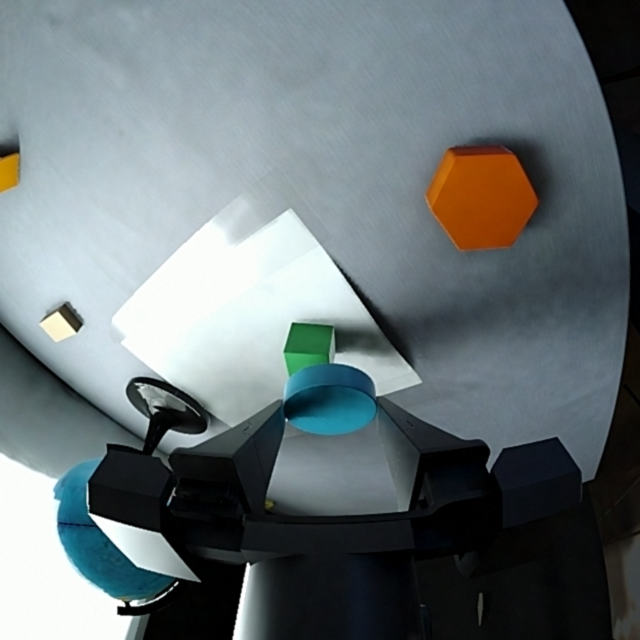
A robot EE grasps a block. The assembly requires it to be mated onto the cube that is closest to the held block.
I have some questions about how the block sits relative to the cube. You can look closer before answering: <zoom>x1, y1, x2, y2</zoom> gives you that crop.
<zoom>230, 300, 410, 480</zoom>
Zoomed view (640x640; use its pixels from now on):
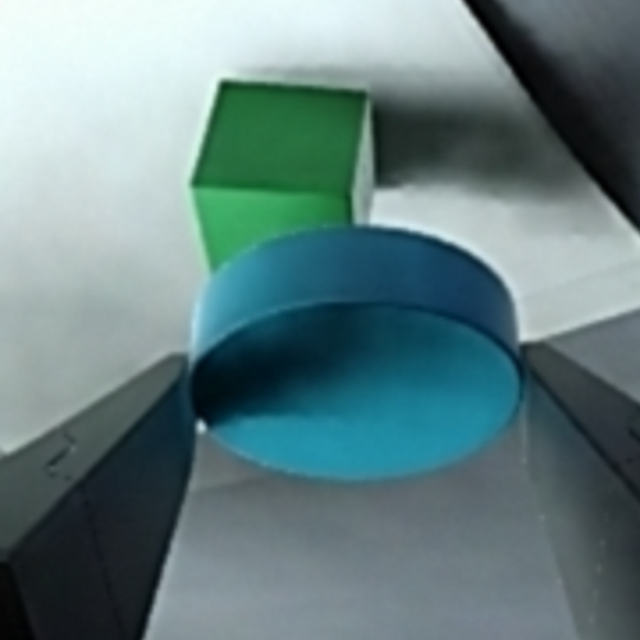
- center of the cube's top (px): [276, 244]
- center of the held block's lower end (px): [355, 326]
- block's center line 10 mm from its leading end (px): [355, 378]
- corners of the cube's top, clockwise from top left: [185, 185], [353, 195], [360, 298], [208, 287]
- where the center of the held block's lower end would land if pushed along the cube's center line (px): [365, 261]
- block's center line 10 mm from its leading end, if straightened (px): [347, 378]

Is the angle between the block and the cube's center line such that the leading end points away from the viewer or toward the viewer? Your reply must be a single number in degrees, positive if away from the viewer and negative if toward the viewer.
2

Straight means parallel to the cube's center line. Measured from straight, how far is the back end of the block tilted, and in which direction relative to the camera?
2°, toward the camera

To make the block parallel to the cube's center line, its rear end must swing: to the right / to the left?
left
